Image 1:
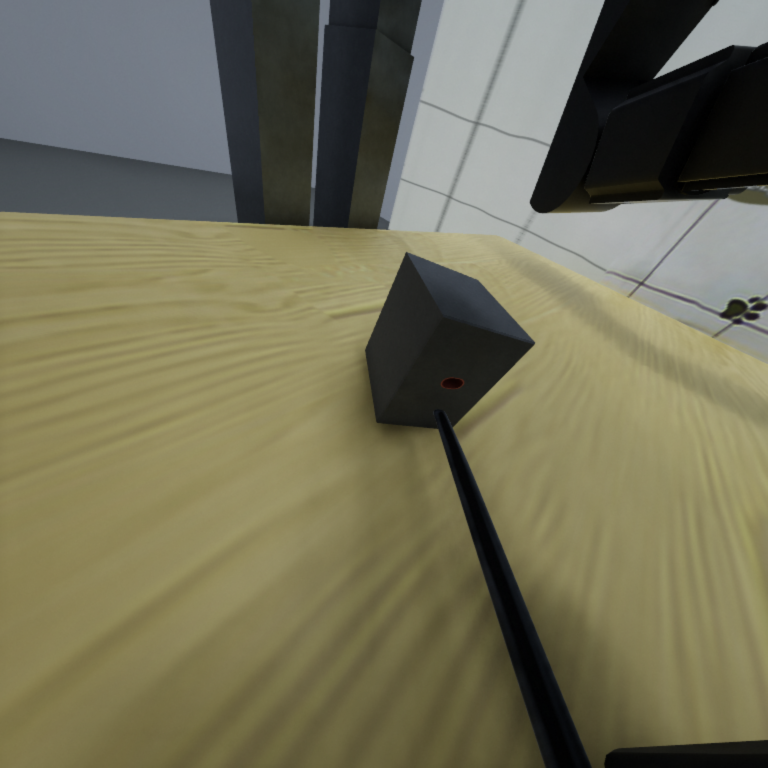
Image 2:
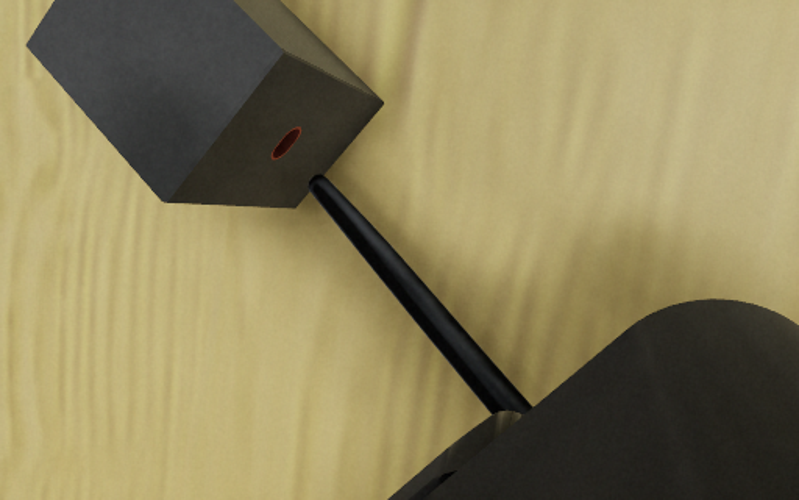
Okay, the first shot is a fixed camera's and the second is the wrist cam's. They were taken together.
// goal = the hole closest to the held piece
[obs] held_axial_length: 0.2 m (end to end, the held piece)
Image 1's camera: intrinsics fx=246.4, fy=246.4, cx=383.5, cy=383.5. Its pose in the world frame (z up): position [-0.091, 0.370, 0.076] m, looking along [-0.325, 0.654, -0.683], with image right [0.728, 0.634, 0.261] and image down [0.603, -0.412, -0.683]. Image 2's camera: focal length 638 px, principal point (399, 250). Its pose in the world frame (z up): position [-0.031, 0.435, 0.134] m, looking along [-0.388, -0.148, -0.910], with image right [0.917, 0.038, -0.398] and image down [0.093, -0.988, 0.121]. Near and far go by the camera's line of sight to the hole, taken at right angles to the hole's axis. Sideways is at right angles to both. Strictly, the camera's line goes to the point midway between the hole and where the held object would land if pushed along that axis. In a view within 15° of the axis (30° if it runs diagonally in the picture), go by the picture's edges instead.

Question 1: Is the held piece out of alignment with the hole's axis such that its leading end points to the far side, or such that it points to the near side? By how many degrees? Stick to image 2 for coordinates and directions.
1.0° to the far side
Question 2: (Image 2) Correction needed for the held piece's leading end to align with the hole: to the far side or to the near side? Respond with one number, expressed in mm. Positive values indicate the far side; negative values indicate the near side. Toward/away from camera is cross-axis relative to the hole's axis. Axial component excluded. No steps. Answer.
-7.8
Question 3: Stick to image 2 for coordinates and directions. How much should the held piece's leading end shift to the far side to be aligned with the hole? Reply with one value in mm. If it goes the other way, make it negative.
-7.8
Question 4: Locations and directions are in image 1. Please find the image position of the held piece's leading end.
(438, 409)
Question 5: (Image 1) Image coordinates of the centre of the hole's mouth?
(452, 383)
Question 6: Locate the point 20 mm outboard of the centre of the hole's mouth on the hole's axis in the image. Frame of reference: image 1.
(477, 437)
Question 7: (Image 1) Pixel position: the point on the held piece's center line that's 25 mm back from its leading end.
(465, 486)
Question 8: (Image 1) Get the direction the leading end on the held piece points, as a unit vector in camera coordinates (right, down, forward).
[-0.12, -0.70, 0.71]
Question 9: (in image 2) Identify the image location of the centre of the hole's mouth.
(286, 143)
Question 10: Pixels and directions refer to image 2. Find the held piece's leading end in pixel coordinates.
(312, 177)
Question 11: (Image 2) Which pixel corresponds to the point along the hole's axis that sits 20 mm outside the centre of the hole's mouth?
(354, 215)
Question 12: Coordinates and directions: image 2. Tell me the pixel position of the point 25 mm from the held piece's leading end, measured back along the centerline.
(389, 269)
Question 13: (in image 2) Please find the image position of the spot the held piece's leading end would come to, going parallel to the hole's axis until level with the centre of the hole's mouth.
(294, 158)
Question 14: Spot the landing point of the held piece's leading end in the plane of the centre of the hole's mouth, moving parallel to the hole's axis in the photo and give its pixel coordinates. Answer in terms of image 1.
(433, 396)
